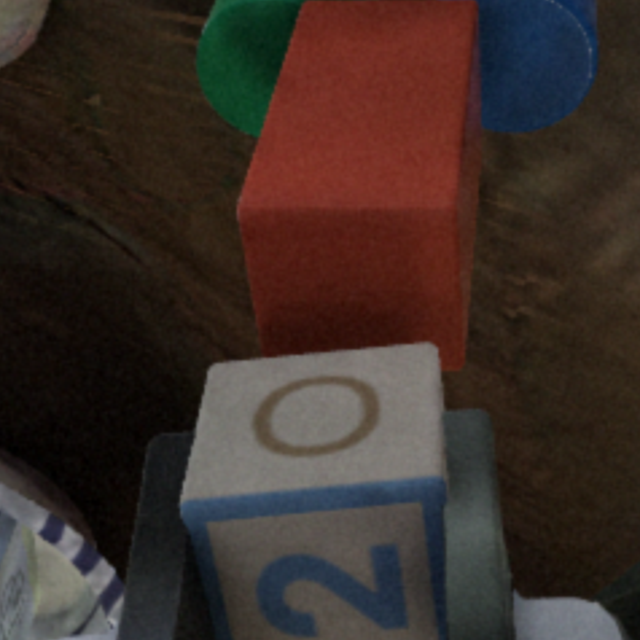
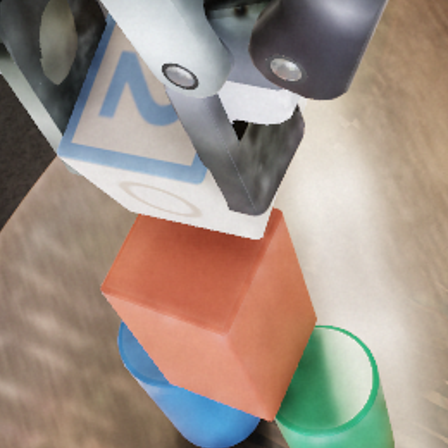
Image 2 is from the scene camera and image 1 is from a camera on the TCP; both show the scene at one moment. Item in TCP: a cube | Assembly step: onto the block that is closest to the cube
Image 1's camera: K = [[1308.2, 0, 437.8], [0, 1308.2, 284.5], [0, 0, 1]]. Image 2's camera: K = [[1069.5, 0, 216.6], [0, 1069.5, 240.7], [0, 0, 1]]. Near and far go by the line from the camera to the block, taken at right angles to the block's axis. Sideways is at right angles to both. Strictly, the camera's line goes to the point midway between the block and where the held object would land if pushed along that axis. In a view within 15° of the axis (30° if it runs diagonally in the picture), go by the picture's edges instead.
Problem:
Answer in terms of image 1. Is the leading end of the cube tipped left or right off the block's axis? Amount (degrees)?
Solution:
Left, 4 deg
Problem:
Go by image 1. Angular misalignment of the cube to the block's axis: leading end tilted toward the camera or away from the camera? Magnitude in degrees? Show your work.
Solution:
If it were straight, the cube would be seen about 47° from end-on
It's seen about 36° from end-on
Its back end leans 47 - 36 = 11° toward the camera, so its leading end points away from the camera
Answer: Away, 11 deg
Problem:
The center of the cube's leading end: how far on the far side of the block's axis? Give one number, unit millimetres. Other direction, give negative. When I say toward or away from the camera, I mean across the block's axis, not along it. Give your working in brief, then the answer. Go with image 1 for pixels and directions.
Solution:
Image 1: leading end at (337, 442), block at (354, 294)
Image 2: leading end at (218, 155), block at (190, 248)
Let g be the gap along the axis, d the offset away from image 1's camera, and s the offset to the right in image 1
s ≈ 1.4 mm
In image 1 it looks 20.5 mm out along the axis: 0.65 g + 0.76 d = 20.5
In image 2 it looks 13.5 mm across the axis (right is positive): 0.89 d - 0.46 s = 13.5
Solving: g = 13.0 mm, d = 15.9 mm
Answer: 15.9
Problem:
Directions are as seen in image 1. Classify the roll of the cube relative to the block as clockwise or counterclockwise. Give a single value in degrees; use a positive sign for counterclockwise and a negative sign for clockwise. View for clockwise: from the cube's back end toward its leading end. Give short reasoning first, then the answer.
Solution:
Across its leading end, its midline runs from (227, 453) to (447, 431)
Matched to the block, that would run from (226, 448) to (447, 436)
So it's rolled about 3° counterclockwise
Answer: 3
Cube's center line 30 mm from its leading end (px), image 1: (329, 591)
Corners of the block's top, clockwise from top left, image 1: (232, 206), (457, 207), (465, 374), (262, 371)
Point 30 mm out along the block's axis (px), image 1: (324, 453)
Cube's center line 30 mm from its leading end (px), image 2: (153, 90)
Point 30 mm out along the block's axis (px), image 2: (152, 176)
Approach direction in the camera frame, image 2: [0.21, 0.44, 0.87]
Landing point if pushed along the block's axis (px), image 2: (231, 187)
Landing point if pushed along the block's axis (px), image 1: (348, 377)
